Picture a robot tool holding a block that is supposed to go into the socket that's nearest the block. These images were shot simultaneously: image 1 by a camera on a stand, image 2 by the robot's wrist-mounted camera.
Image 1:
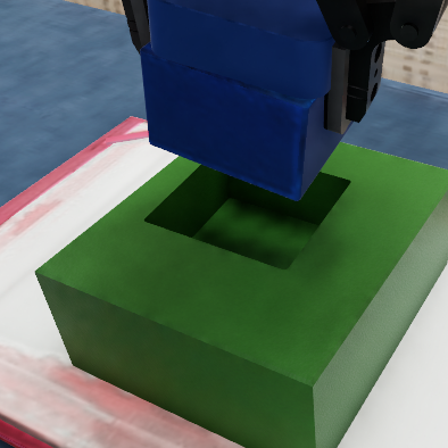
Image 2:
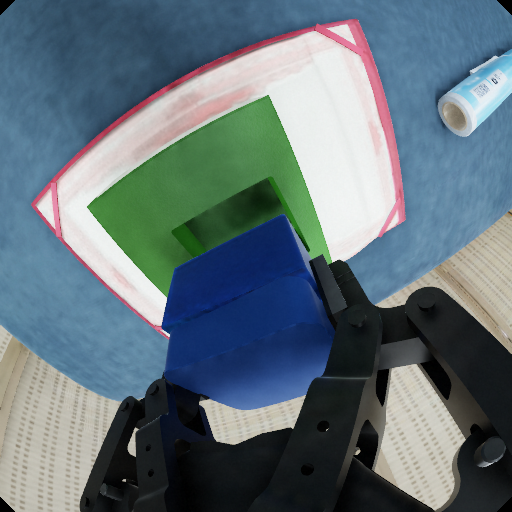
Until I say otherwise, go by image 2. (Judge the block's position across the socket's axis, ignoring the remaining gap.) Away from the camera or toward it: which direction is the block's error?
Away from the camera.
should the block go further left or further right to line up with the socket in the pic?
further right
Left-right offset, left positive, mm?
1.9 mm
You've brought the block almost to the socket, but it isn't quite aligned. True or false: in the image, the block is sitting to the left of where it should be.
True
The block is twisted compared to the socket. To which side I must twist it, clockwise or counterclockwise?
Clockwise
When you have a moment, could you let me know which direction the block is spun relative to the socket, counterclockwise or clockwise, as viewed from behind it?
Counterclockwise
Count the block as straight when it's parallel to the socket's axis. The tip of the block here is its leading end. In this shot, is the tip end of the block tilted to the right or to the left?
It's tilted to the right.
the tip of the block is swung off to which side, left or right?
right
